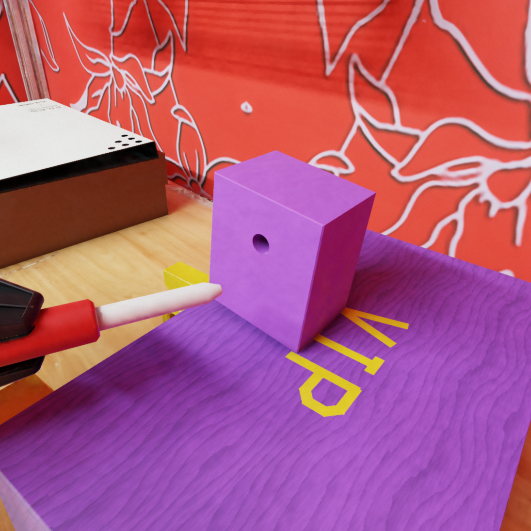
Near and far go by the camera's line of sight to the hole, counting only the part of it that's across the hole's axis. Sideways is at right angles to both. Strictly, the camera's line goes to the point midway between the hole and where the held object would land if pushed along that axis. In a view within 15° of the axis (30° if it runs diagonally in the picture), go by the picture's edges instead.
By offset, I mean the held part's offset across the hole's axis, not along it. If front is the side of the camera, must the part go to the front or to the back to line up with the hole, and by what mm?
To the back, 1.8 mm.

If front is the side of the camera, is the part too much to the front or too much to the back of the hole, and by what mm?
Too much to the front, 1.8 mm.

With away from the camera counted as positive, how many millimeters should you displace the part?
1.8 mm

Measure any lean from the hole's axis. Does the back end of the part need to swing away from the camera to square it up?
No

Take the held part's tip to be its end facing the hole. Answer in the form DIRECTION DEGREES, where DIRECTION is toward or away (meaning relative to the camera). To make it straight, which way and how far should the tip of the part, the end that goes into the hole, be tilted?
away 17.3

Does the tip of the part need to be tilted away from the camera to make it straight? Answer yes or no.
yes

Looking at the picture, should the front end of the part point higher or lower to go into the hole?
higher

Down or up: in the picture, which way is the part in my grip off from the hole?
down

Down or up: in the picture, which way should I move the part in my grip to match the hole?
up

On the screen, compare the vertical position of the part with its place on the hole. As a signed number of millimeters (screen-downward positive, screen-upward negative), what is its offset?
+7.2 mm
